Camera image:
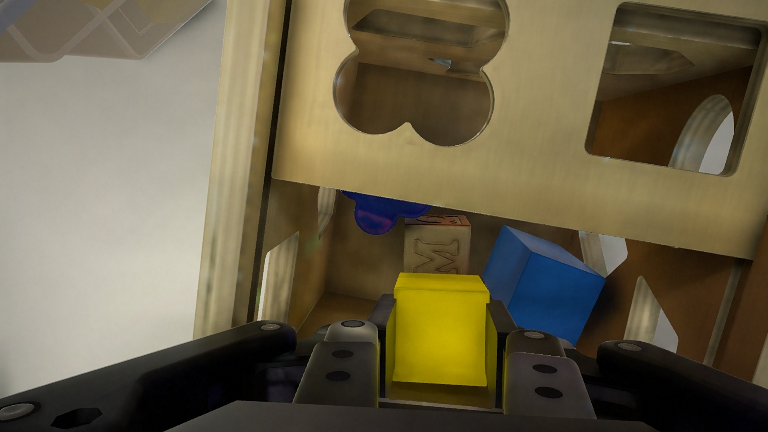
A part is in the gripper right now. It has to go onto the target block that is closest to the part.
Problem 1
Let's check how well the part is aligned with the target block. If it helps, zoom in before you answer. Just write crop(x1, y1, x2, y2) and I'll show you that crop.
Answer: crop(330, 150, 570, 390)
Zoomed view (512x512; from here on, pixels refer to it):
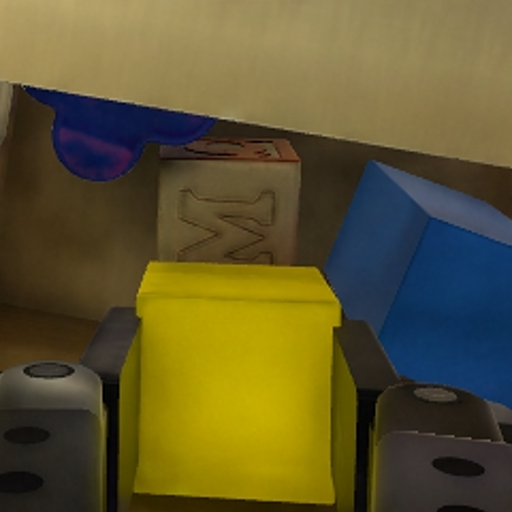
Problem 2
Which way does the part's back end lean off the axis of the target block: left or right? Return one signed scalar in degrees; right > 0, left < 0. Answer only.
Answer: 0
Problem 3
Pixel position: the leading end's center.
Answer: (230, 347)
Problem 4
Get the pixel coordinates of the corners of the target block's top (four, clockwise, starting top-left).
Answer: (157, 156), (301, 159), (296, 301), (156, 297)
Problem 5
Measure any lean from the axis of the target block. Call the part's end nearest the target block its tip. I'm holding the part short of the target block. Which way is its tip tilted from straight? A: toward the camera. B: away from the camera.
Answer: B
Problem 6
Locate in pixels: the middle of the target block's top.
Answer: (227, 229)
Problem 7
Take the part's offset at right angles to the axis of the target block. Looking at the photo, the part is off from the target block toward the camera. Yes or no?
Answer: No
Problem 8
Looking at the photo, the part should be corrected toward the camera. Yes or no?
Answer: Yes
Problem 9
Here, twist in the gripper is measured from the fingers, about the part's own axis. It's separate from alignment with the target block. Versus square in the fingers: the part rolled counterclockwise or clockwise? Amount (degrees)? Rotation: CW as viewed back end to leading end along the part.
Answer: 0°
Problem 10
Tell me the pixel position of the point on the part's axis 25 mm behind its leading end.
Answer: (234, 389)
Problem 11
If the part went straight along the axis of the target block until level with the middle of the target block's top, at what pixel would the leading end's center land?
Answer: (224, 288)
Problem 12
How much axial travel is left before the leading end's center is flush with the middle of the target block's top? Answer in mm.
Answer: Hard to tell from nearly end-on: probably 30 to 51 mm. A look from the side would help.
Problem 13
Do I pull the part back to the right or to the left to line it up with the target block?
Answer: right
